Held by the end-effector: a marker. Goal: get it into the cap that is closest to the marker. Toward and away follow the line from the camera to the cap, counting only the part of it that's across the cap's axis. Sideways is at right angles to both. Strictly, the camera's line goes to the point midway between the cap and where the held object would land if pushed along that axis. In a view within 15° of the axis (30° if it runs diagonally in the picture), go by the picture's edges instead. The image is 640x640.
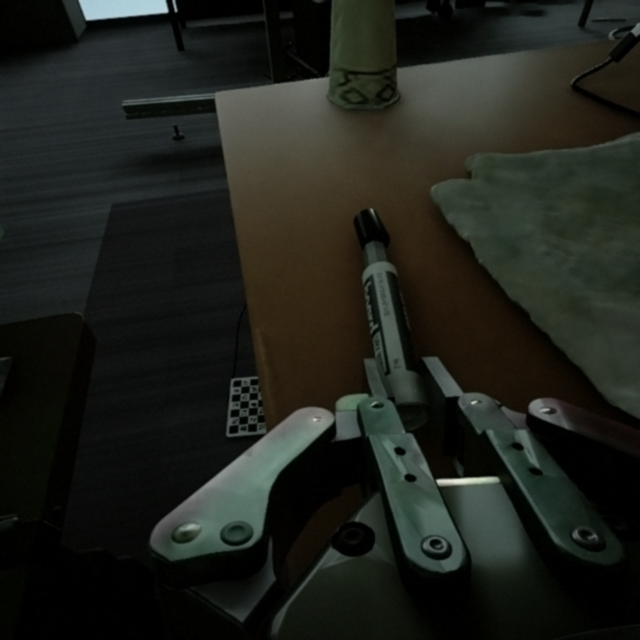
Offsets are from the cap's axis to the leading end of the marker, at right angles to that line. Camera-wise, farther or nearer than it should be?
Farther

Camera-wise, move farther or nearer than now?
Nearer

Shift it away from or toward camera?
Toward

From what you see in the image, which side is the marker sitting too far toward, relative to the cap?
The left

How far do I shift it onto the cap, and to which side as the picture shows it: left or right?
2.2 mm to the right

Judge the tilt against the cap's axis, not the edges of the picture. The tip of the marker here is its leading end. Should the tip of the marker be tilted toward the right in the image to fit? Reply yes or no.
no

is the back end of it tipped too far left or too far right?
left

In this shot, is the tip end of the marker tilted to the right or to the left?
It's tilted to the right.

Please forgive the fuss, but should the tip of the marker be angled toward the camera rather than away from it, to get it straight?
Yes
